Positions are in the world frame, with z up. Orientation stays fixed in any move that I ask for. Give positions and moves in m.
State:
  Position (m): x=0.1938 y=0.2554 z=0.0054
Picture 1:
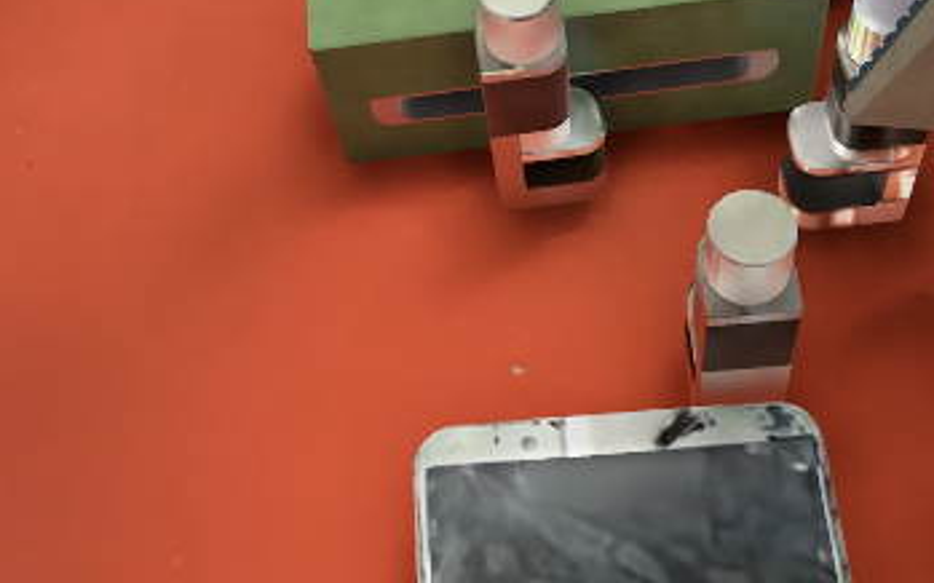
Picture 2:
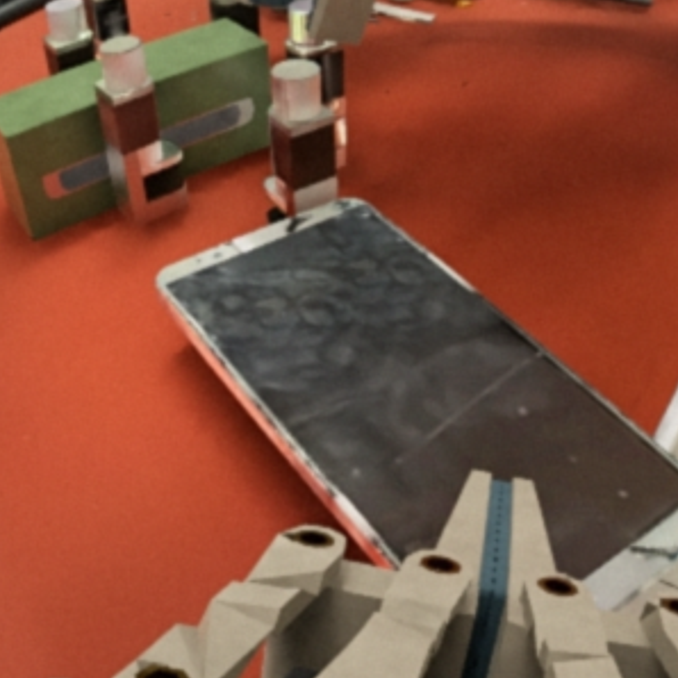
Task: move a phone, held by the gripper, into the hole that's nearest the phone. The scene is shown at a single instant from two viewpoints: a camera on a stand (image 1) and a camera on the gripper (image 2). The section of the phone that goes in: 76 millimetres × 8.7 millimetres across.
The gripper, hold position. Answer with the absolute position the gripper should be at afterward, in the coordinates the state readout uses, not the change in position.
x=0.1938 y=0.2554 z=0.0054
